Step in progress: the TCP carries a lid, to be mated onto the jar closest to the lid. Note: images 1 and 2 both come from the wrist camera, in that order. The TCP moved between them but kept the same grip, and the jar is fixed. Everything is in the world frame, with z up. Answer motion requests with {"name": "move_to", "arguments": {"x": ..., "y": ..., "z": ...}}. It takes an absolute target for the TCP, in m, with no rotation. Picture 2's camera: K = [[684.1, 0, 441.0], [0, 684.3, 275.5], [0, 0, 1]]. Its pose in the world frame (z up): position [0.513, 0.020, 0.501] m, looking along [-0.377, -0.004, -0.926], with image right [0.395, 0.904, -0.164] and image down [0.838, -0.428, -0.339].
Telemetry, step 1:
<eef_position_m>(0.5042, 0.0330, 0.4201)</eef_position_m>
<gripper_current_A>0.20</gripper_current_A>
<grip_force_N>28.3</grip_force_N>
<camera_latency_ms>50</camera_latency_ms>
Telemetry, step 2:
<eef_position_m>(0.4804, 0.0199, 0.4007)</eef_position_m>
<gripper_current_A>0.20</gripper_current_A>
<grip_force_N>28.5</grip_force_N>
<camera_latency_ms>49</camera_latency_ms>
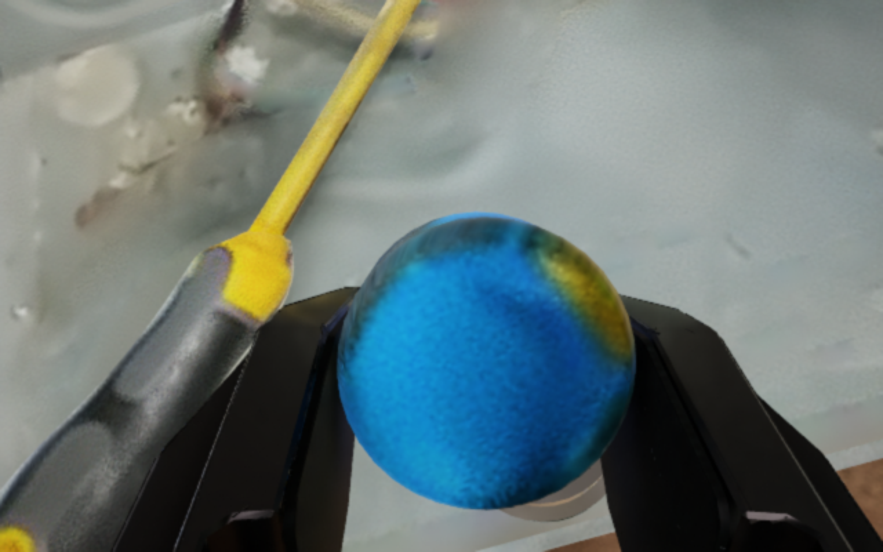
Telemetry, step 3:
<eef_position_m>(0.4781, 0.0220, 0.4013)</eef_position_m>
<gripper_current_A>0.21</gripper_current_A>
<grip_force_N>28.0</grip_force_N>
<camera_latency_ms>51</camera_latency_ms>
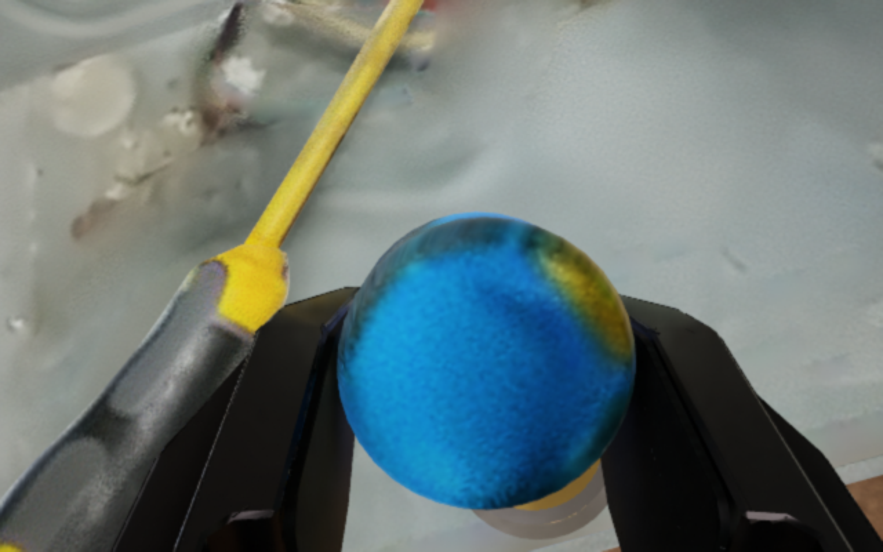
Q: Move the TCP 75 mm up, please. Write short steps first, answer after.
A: Now at (0.4781, 0.0220, 0.4013)
Move by (0.0000, 0.0000, 0.0750)
x: 0.4781 + 0.0000 = 0.4781
y: 0.0220 + 0.0000 = 0.0220
z: 0.4013 + 0.0750 = 0.4763
Final answer: {"name": "move_to", "arguments": {"x": 0.4781, "y": 0.0220, "z": 0.4763}}
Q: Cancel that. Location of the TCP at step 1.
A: (0.5042, 0.0330, 0.4201)
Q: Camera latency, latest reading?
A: 51 ms
